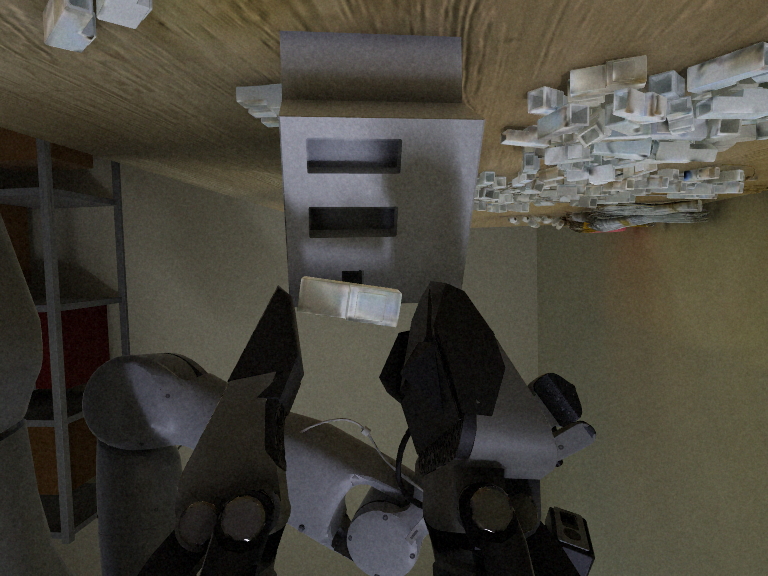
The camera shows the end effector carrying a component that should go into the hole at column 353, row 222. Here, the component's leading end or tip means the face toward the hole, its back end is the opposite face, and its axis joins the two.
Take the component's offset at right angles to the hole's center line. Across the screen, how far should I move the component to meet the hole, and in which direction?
5.1 mm to the right

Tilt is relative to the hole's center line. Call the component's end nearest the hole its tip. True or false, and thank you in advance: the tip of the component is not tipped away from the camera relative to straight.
False

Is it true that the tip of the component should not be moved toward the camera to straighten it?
No

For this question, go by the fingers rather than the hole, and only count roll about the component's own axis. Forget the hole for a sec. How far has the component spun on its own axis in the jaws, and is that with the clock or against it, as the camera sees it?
8.2 degrees with the clock

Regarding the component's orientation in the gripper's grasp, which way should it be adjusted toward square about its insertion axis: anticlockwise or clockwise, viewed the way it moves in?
Anticlockwise

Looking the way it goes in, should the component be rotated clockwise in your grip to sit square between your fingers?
No

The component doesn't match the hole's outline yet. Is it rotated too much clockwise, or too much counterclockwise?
It's rotated too much clockwise.

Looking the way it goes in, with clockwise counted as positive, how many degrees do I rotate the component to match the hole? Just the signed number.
-8.8

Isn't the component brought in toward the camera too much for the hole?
No

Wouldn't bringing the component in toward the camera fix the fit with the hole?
Yes

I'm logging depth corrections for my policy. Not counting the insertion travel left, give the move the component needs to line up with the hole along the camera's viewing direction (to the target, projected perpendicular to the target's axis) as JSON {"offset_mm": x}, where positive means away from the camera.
{"offset_mm": -10.8}
